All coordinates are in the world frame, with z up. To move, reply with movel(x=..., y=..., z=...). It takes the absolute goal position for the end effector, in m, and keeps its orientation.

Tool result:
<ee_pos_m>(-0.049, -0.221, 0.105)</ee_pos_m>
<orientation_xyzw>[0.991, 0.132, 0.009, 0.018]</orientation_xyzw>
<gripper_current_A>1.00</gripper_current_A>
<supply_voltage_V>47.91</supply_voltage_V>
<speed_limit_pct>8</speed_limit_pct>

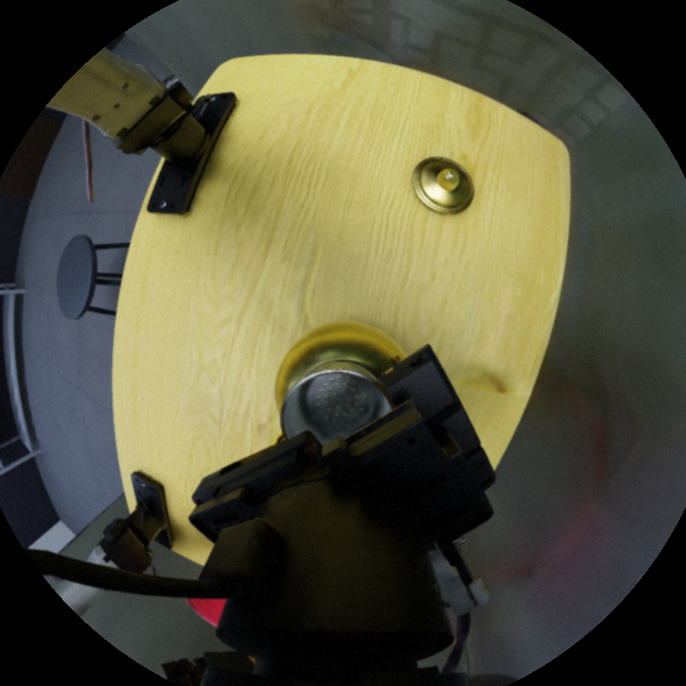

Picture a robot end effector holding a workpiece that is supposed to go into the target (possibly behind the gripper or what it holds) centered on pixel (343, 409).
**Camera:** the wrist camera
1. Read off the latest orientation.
[0.991, 0.132, 0.009, 0.018]
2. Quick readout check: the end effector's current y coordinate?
-0.221 m
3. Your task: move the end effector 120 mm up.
movel(x=-0.049, y=-0.221, z=0.225)
